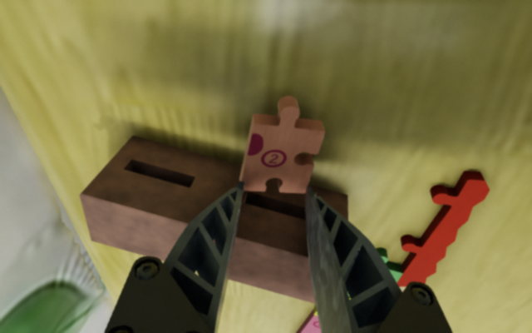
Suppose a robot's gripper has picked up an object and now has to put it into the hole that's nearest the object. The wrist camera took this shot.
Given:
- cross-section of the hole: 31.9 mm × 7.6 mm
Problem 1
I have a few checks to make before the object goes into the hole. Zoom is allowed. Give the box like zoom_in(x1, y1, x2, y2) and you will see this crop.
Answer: zoom_in(170, 60, 360, 250)
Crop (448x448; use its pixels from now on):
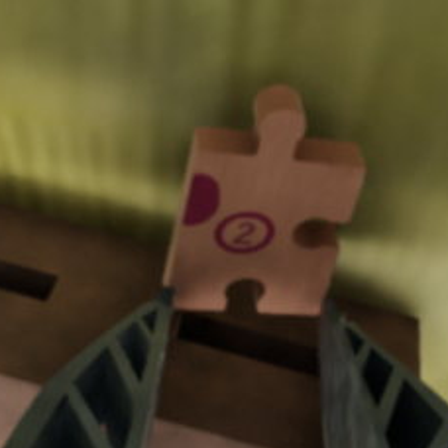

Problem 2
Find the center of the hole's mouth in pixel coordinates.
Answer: x=255, y=345

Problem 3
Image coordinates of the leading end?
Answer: x=240, y=299

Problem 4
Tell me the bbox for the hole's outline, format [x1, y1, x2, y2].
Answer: [173, 310, 334, 381]

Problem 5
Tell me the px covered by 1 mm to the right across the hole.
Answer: 5.1

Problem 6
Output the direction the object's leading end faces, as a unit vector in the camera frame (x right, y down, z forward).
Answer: [-0.19, 0.67, 0.72]

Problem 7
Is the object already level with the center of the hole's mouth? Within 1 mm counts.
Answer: no

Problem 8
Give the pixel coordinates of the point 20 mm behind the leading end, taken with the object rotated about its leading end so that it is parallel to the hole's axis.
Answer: x=264, y=221

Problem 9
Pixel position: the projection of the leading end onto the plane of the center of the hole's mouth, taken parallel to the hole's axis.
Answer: x=231, y=329

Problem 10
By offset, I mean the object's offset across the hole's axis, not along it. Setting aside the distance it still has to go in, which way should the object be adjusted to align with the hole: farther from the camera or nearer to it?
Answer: Nearer

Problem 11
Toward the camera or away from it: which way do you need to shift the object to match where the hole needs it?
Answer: Toward

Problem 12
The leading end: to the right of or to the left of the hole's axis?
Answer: left

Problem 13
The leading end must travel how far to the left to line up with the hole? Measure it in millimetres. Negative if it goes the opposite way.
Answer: -5.4

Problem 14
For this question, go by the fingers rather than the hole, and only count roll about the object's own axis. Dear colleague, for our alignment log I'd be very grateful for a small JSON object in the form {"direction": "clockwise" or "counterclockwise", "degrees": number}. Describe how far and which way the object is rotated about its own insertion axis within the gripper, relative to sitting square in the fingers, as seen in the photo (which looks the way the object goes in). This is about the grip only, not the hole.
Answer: {"direction": "counterclockwise", "degrees": 8}

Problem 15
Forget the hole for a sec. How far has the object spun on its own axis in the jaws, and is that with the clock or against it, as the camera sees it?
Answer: 8 degrees against the clock

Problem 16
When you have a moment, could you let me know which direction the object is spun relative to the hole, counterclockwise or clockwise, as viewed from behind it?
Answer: Counterclockwise

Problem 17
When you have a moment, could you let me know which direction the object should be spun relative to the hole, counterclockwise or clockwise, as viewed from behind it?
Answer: Clockwise

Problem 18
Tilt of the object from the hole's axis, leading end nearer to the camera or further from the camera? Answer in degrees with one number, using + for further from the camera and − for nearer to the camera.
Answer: 6

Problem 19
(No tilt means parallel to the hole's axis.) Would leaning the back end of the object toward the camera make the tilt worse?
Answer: Yes
